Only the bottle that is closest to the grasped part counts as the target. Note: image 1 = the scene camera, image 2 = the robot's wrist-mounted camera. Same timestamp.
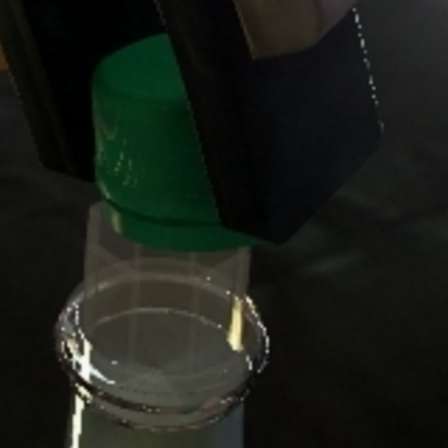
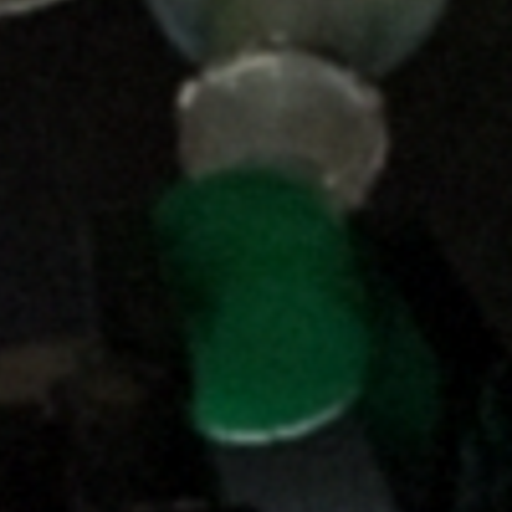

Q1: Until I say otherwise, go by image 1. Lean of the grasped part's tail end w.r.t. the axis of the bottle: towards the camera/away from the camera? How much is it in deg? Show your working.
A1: If it were straight, the grasped part would be seen about 55° from end-on
It's seen about 64° from end-on
Its tail end leans 64 - 55 = 9° away from the camera, so its leading end points towards the camera
So: away, 9°
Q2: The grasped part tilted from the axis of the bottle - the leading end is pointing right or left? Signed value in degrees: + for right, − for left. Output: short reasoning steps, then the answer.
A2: Leading end at (209, 204)
10 mm back along its center line: (203, 127)
If it were straight, that would be at (215, 134)
The difference has a component of 12.2 px left
At about 8.59 px/mm, that's 12.2 / 8.59 = 1.4 mm
Its tail end leans asin(1.4 / 10) = 8° that way, so its leading end points right
So: +8
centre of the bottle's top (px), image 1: (168, 231)
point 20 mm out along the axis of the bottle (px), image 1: (178, 90)
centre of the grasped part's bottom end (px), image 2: (237, 250)
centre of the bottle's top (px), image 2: (273, 212)
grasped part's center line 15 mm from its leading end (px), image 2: (257, 340)
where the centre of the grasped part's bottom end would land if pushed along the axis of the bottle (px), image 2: (240, 228)
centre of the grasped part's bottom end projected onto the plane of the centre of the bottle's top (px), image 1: (206, 234)
